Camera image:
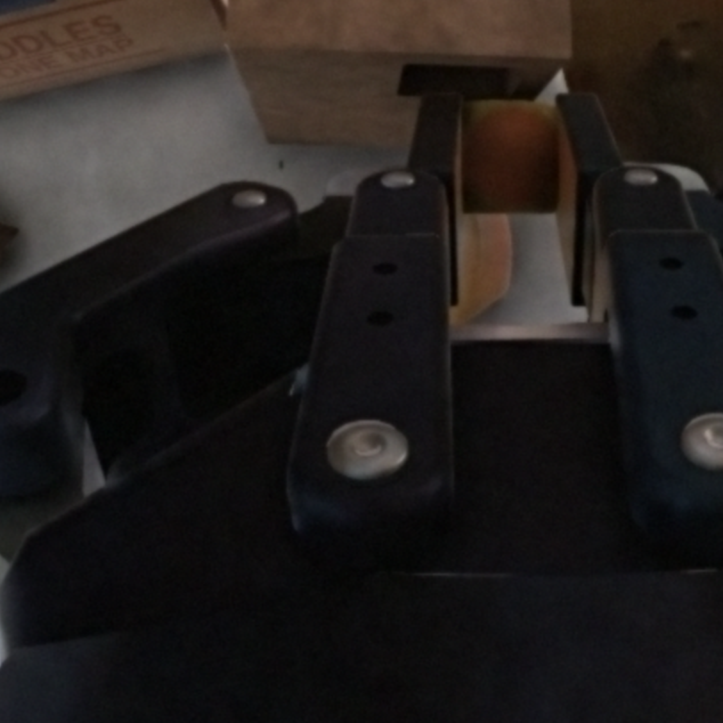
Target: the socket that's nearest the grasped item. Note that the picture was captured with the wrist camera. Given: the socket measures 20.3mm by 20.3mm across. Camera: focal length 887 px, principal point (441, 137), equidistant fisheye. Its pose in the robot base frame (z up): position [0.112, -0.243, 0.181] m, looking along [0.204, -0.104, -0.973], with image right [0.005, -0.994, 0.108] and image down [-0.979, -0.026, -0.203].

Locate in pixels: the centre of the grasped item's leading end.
(502, 105)
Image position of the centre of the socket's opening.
(460, 82)
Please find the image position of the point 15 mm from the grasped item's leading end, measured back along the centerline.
(502, 190)
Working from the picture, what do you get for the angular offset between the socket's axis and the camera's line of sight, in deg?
75°
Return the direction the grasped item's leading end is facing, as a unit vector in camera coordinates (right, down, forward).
[0.01, -1.00, 0.08]
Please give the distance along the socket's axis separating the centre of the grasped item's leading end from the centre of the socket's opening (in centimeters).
0.2 cm
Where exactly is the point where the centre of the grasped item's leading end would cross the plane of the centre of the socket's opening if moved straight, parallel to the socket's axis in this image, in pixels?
(502, 96)
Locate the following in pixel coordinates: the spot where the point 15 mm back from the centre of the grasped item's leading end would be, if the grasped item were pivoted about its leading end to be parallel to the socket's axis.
(503, 189)
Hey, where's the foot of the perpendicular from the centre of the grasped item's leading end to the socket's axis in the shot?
(460, 92)
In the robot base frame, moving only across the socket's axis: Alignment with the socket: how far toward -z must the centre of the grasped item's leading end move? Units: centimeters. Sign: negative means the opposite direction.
-0.9
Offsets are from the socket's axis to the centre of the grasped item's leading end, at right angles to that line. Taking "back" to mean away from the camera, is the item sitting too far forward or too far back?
too far back
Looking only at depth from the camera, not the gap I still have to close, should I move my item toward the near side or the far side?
Toward the near side.
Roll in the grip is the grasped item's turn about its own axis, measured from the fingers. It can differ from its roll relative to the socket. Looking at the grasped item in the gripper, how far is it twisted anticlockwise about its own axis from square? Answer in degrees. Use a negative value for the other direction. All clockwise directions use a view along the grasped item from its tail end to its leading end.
-10
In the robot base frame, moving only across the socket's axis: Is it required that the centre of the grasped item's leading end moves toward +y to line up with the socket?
yes
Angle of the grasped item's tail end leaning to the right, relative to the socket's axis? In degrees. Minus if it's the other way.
-1
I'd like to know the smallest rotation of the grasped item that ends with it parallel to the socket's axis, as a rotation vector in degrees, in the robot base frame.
[0, 7, 0]
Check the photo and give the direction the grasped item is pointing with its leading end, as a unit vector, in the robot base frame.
[0.99, 0.01, 0.12]
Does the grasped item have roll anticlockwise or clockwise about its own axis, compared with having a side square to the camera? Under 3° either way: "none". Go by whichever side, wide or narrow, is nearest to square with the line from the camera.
clockwise
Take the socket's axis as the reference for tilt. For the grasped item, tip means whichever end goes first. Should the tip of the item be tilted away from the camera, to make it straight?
Yes
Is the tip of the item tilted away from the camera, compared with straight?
No
